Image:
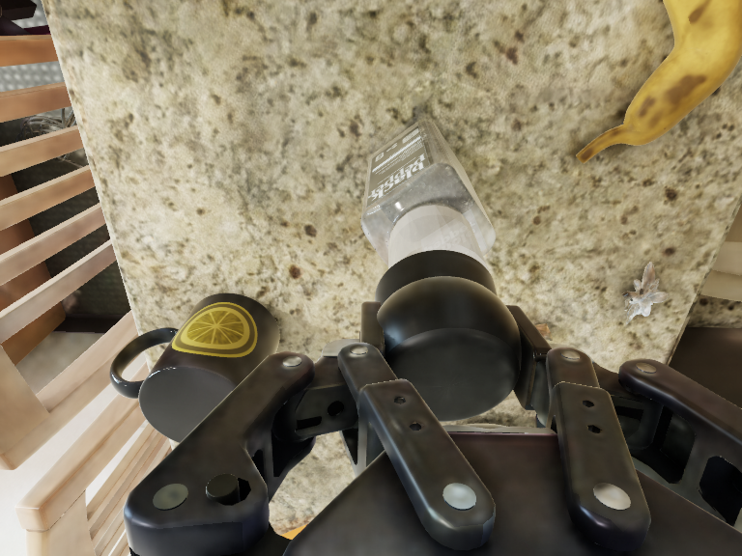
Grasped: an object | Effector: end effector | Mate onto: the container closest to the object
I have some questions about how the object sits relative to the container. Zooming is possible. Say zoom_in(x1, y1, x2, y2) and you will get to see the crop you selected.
zoom_in(380, 220, 590, 430)
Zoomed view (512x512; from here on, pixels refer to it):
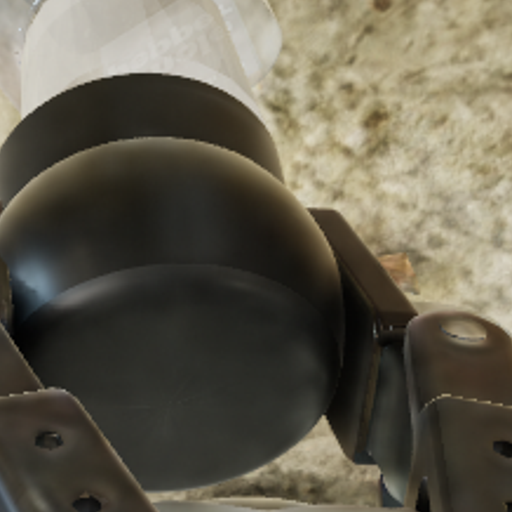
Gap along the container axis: 6 mm

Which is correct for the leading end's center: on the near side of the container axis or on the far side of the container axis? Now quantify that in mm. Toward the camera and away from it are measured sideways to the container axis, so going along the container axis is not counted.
0 mm

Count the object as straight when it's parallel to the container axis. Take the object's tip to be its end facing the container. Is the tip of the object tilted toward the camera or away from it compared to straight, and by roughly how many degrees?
Toward the camera, 9°
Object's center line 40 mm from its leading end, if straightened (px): (159, 353)
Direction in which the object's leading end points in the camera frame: [0.00, -0.62, 0.78]
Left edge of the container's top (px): (23, 189)
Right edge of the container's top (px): (273, 146)
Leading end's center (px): (132, 191)
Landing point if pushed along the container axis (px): (129, 171)
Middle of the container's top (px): (146, 168)
